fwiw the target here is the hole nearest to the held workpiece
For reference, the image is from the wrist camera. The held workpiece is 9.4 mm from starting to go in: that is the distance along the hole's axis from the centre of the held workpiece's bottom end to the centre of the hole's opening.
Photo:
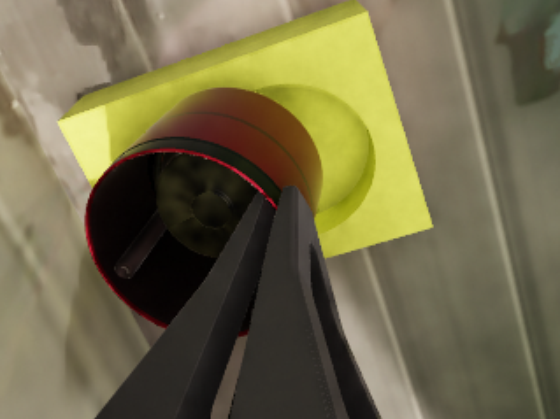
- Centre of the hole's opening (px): (288, 165)
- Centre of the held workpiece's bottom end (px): (235, 168)
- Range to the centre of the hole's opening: 20.7 cm
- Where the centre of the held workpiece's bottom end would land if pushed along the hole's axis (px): (237, 157)
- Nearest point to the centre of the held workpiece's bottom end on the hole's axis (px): (289, 177)

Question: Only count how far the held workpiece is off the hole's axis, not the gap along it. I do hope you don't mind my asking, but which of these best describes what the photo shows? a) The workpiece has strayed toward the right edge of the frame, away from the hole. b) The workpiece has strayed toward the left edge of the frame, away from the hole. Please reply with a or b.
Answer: b

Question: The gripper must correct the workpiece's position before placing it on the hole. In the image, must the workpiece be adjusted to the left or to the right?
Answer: To the right

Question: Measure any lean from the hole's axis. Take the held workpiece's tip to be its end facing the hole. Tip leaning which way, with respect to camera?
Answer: Toward the camera.

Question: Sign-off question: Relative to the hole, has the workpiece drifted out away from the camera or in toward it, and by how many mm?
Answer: In toward the camera, 2.8 mm

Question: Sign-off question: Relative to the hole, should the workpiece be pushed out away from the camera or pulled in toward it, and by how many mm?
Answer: Out away from the camera, 2.8 mm

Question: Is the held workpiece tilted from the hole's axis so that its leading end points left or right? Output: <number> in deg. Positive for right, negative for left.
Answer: 13

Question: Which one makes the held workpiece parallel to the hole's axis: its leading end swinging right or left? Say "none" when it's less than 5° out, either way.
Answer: Left
